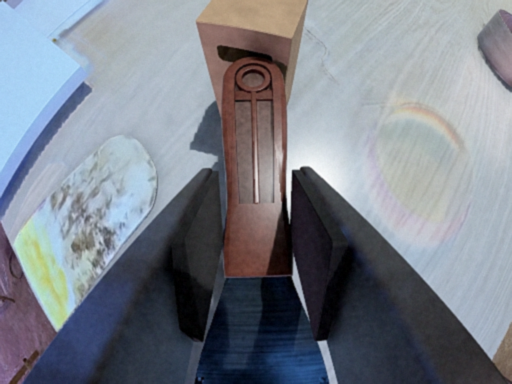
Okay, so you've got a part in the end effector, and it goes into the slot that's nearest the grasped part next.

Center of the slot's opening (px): (244, 57)
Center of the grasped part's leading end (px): (252, 61)
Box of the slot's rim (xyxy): [216, 44, 272, 71]
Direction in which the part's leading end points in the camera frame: [-0.02, -0.97, 0.23]
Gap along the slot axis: 0.16 cm
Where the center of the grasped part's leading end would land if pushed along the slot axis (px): (253, 59)
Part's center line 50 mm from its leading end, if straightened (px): (214, 148)
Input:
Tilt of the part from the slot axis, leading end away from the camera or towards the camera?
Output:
Away
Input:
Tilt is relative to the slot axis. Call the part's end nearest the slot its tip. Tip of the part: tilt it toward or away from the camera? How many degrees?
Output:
Toward, 7°
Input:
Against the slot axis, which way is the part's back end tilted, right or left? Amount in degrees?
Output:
Right, 18°
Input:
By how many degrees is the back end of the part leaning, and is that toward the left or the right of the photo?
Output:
18°, toward the right.
